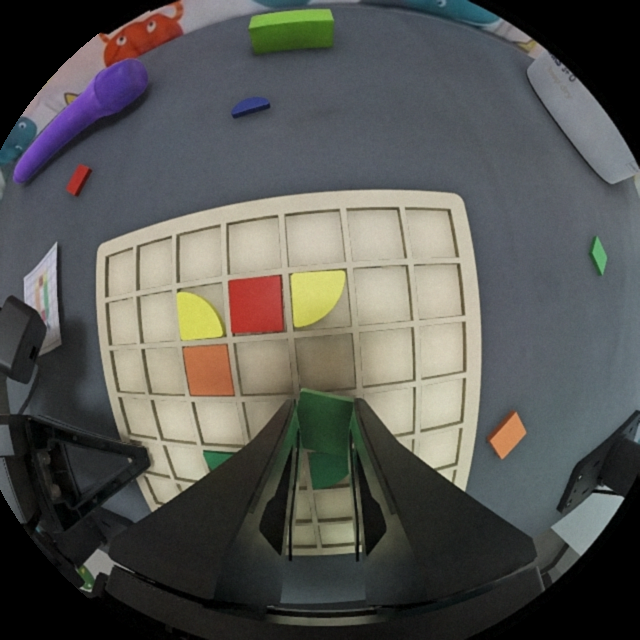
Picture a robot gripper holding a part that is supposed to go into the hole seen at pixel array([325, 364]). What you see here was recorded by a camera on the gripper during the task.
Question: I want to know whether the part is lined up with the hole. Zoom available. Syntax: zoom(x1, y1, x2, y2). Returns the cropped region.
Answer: zoom(210, 260, 460, 510)
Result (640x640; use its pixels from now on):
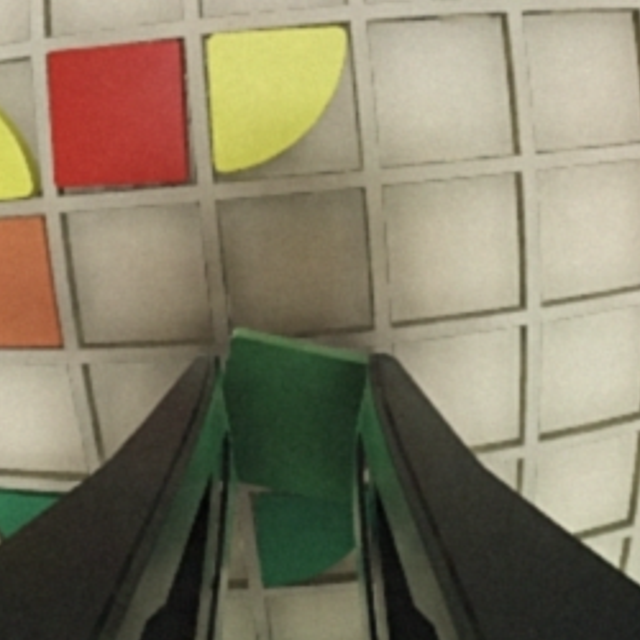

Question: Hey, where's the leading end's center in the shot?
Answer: (295, 413)

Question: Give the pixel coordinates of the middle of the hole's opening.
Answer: (296, 267)

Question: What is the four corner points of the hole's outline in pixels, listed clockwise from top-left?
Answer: (216, 200), (364, 187), (374, 329), (231, 342)

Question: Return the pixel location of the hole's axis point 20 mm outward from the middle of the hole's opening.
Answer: (298, 295)

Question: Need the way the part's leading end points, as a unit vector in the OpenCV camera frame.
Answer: [0.02, -0.02, 1.00]

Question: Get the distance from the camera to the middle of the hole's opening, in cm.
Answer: 11.5 cm

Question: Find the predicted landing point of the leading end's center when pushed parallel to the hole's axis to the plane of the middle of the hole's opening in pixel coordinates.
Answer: (294, 376)

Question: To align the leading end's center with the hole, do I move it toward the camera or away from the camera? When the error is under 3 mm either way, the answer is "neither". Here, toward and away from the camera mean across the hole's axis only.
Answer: Toward

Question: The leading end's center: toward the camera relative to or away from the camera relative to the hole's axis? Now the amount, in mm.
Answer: 21.1 mm away

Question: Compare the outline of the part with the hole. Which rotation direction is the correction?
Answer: Counterclockwise

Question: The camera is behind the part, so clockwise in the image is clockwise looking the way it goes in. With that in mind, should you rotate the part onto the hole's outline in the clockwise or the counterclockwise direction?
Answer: Rotate it in the counterclockwise direction.

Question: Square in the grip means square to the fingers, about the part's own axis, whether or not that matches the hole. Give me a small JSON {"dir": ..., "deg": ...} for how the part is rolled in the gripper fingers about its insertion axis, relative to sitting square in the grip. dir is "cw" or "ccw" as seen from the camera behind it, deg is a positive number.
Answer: {"dir": "cw", "deg": 14}

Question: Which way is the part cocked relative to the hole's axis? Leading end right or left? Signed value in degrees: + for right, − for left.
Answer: 0

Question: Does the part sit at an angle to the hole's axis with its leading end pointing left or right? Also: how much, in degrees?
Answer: 0°

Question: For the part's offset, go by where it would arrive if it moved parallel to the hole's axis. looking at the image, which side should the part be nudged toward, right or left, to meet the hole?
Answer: right

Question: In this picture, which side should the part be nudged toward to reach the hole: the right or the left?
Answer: It should be nudged toward the right.
